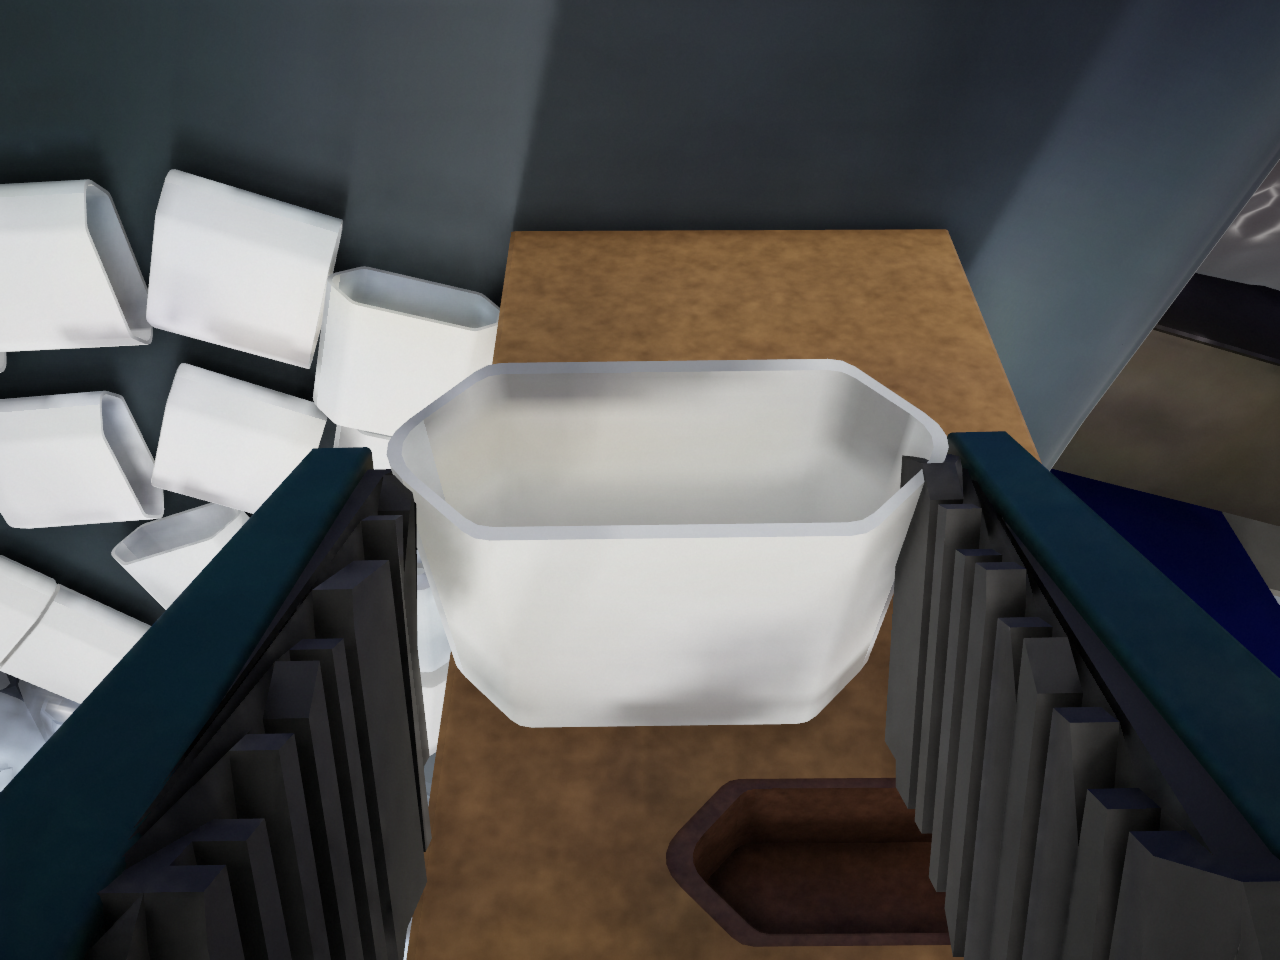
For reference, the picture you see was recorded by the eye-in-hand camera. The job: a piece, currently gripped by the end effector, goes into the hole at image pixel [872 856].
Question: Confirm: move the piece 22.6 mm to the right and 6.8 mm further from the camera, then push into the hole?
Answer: Not yet. Tilt the piece's tail end 3 degrees to the left and 14 degrees further from the camera, pivoting on its leading end. Then make that move, and guide it straight in.

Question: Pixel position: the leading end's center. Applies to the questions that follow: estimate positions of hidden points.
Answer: (661, 653)

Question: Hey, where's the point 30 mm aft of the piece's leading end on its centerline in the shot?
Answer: (667, 455)

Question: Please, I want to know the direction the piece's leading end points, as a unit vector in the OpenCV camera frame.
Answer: [0.00, 0.55, 0.84]

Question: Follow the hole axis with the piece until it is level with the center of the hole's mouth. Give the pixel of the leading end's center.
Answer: (657, 873)

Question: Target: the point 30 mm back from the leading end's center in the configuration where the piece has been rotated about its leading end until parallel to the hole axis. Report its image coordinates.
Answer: (667, 374)

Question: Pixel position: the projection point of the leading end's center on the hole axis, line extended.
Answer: (930, 636)
